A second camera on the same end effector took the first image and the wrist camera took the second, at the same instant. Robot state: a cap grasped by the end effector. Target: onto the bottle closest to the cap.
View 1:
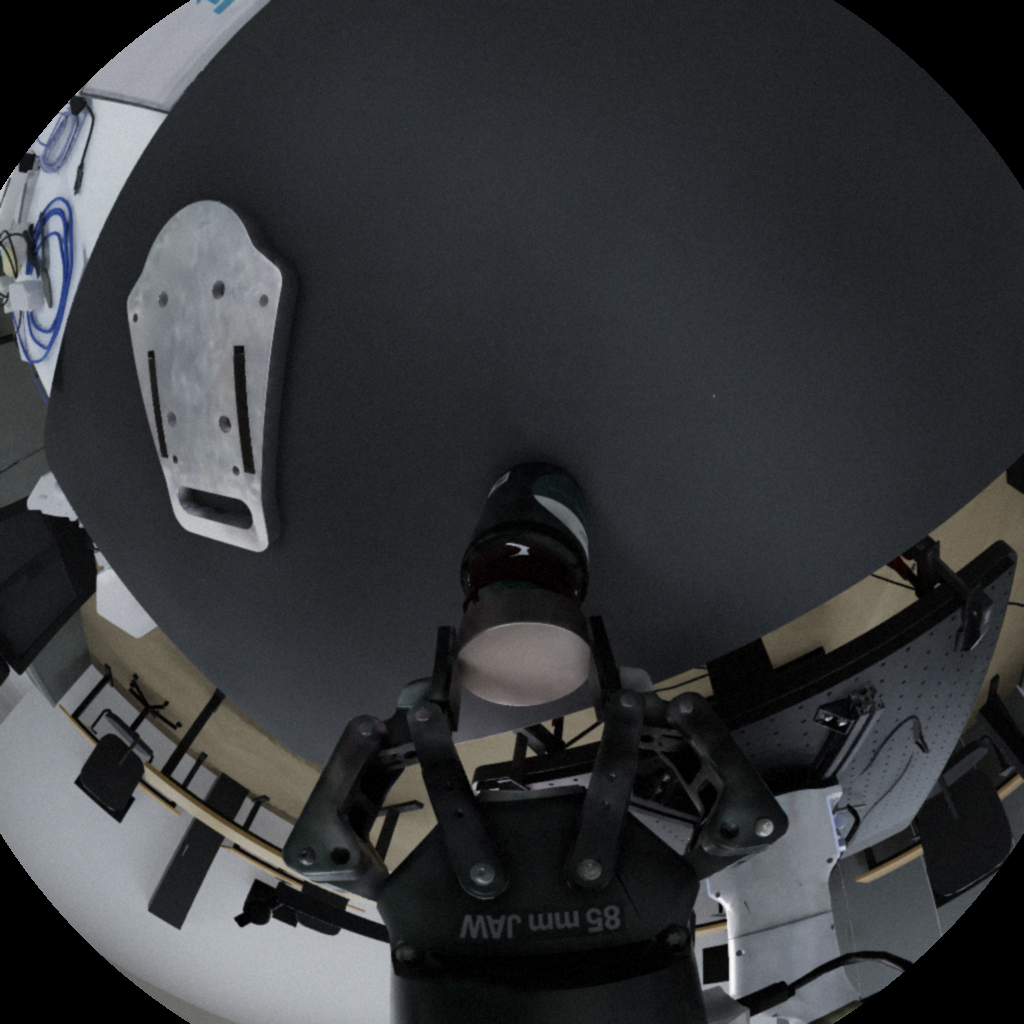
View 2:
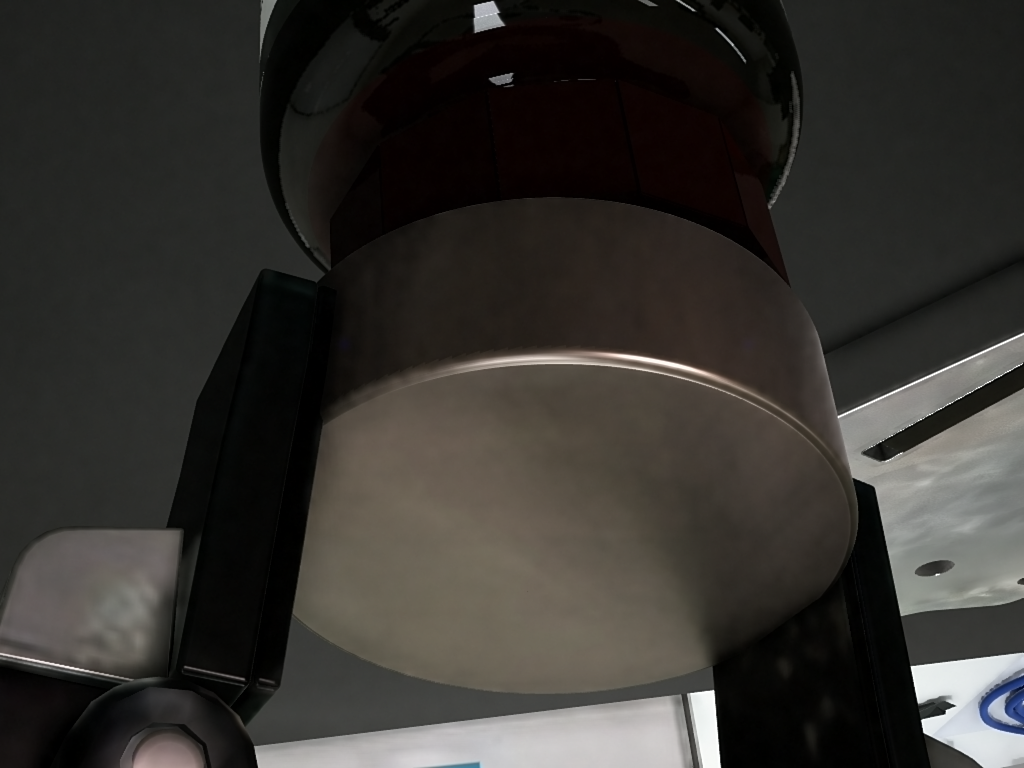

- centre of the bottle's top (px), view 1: [516, 620]
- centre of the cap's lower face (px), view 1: [523, 635]
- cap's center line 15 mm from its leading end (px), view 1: [524, 663]
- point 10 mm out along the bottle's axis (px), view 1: [513, 635]
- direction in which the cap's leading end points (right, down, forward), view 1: [-0.02, -0.52, 0.85]
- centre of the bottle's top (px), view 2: [563, 346]
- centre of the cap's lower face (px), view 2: [546, 404]
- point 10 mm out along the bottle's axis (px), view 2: [575, 427]
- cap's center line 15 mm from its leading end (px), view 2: [549, 530]
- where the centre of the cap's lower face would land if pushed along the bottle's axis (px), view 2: [537, 334]
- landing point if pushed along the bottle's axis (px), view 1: [525, 622]
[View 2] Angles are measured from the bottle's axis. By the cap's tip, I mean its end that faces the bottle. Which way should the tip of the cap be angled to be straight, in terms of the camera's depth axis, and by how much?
Toward the camera, 8°
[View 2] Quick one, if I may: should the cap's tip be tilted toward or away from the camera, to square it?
Toward
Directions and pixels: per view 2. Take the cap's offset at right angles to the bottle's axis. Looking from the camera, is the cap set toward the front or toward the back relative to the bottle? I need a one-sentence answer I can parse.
It is set toward the front.
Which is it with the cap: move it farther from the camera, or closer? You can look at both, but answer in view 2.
Move it farther from the camera, 2.9 mm.
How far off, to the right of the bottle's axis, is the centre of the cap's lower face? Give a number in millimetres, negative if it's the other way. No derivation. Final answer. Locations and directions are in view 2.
-2.5
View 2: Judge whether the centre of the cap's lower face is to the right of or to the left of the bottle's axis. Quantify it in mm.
left, 2.5 mm
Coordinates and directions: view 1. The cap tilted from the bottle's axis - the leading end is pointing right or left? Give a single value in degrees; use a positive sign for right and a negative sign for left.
-9
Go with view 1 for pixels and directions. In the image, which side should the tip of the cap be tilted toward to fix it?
Right
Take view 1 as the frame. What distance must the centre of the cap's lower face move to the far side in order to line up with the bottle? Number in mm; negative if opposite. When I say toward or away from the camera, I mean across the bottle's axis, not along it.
-0.3
